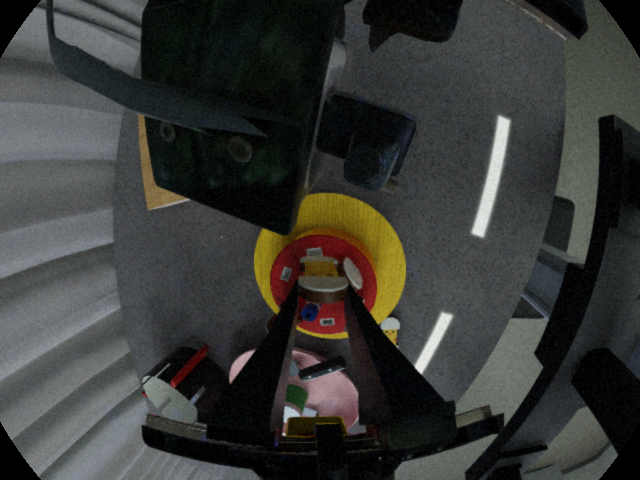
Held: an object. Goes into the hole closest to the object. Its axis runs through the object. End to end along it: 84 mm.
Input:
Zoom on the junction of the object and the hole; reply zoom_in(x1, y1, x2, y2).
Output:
zoom_in(270, 190, 370, 290)
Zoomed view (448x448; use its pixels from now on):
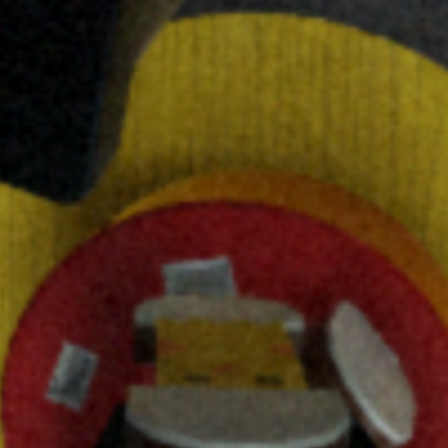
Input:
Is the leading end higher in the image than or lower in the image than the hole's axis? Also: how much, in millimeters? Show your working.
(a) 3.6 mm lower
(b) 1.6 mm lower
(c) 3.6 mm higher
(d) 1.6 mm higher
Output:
Leading end at x=209, y=297, hole at x=198, y=280
Gap along the axis ≈ 23.2 mm
Pushed straight in, it lands at x=235, y=264
Its miss has a component of 17.5 px up in the image
Scale that way ≈ 4.83 px/mm
Offset = 17.5 / 4.83 = 3.6 mm
Answer: c
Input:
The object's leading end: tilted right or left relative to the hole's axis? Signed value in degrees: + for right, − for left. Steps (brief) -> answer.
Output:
Leading end at x=209, y=297
50 mm back along its center line: x=226, y=381
If it were straight, that would be at x=132, y=398
The difference has a component of 91.5 px right
At about 7.08 px/mm, that's 91.5 / 7.08 = 12.9 mm
Its tail end leans asin(12.9 / 50) = 15° that way, so its leading end points left
Answer: -15
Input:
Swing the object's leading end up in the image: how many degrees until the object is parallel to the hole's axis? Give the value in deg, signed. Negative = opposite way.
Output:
3
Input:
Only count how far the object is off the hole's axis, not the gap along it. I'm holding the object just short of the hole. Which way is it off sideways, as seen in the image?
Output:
Right.
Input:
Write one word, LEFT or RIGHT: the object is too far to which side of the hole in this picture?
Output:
RIGHT
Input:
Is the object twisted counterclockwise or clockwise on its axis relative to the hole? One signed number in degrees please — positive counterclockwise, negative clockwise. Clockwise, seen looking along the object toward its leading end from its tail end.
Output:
-12
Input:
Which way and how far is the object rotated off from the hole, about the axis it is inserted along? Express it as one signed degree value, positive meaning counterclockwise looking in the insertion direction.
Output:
-12°
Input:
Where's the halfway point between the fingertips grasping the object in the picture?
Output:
x=232, y=421
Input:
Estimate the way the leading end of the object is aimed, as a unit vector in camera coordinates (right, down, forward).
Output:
[-0.06, -0.17, 0.98]
